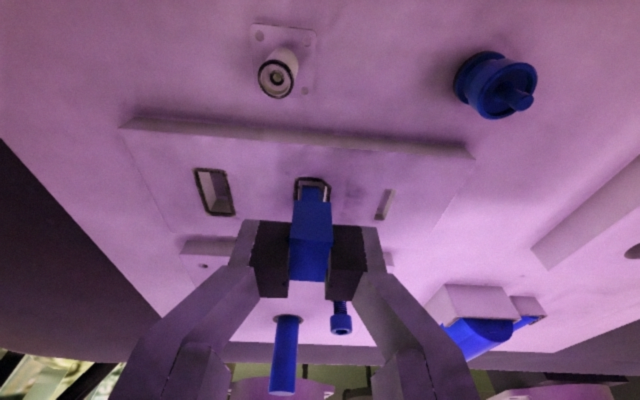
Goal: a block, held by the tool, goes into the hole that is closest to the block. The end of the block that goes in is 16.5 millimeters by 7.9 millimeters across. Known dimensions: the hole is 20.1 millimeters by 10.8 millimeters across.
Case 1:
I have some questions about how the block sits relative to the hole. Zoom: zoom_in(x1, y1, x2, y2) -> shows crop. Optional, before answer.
zoom_in(250, 170, 390, 310)
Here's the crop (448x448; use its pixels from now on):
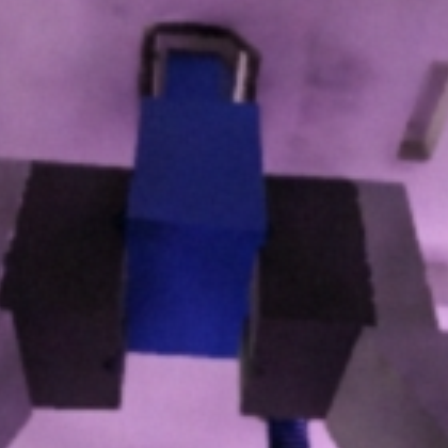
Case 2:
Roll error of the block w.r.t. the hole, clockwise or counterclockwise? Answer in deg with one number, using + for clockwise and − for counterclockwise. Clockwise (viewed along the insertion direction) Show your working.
Across its leading end, its midline runs from (162, 101) to (229, 106)
Matched to the hole, that would run from (162, 101) to (229, 106)
So it's rolled about 0°
=> 0
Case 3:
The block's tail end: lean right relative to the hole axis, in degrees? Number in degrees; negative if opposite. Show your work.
Leading end at (195, 104)
20 mm back along its center line: (189, 242)
If it were straight, that would be at (189, 242)
The difference has a component of 0.1 px right
At about 10.21 px/mm, that's 0.1 / 10.21 = 0.0 mm
Its tail end leans asin(0.0 / 20) = 0° that way
=> 0
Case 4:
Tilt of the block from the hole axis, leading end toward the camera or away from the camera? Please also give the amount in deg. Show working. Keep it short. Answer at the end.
Leading end at (195, 104)
20 mm back along its center line: (189, 242)
If it were straight, that would be at (189, 242)
The difference has a component of 0.2 px toward the camera
At about 6.23 px/mm, that's 0.2 / 6.23 = 0.0 mm
Its tail end leans asin(0.0 / 20) = 0° that way
=> 0 degrees
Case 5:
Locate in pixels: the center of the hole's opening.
(197, 101)
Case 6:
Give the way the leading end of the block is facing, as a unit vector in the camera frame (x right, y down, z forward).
[0.00, -0.67, 0.74]
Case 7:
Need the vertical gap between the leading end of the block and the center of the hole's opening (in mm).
2.4 mm
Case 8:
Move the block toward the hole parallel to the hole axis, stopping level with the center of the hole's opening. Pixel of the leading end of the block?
(196, 90)
